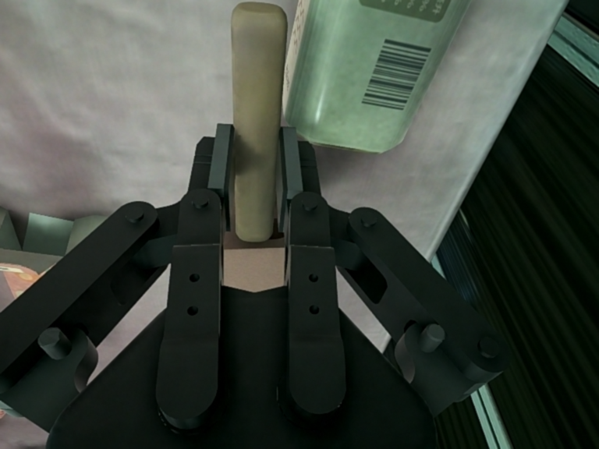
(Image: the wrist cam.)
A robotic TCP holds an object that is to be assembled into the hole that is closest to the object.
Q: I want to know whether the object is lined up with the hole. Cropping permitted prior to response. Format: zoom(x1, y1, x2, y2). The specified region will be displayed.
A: zoom(160, 120, 320, 280)
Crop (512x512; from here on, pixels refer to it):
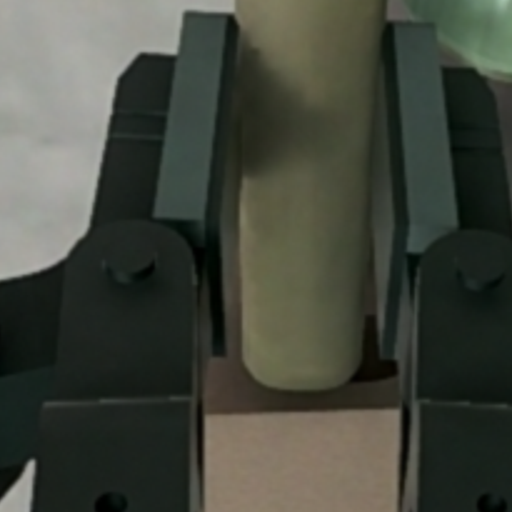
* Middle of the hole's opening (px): [357, 348]
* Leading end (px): [302, 360]
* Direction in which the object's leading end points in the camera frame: [-0.10, 0.69, 0.72]
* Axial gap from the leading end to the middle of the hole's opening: 1.4 mm
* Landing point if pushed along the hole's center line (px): [303, 366]
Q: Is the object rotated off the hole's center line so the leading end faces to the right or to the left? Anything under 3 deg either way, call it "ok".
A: Left
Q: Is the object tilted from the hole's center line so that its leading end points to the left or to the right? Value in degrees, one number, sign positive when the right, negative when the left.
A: -7
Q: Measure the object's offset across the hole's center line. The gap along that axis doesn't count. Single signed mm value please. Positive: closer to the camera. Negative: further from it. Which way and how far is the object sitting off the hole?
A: 2.2
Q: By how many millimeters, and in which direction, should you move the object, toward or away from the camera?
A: 2.2 mm away from the camera
